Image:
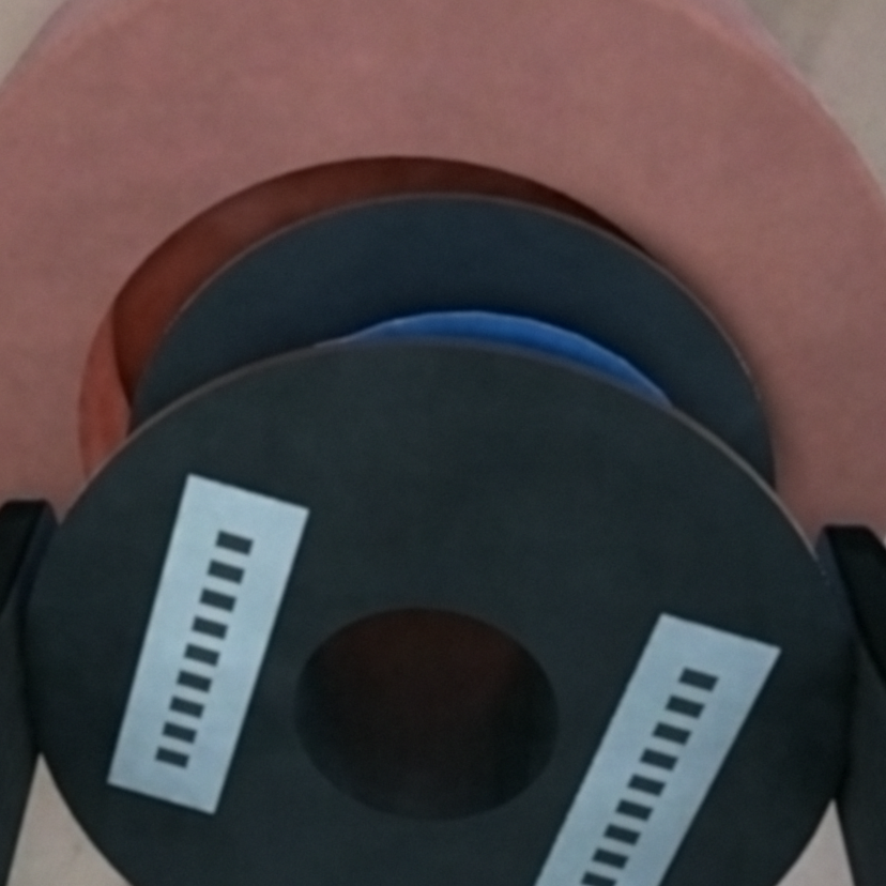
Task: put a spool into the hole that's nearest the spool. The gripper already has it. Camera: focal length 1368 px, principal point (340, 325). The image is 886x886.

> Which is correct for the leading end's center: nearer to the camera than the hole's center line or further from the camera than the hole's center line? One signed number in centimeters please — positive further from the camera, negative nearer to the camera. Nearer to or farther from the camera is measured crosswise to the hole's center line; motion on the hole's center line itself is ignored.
0.25
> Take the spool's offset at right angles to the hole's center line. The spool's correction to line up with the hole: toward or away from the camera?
Toward
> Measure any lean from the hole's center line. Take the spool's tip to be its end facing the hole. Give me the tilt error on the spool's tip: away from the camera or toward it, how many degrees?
Away from the camera, 6°
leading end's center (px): (441, 498)
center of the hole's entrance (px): (397, 452)
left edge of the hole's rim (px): (80, 459)
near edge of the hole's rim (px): (386, 155)
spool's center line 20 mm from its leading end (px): (433, 605)
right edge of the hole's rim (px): (721, 445)
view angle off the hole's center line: 35°
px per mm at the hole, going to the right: 8.8
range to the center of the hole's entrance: 15.6 cm
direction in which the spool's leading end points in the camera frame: [0.11, -0.41, 0.91]
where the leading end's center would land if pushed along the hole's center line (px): (440, 470)
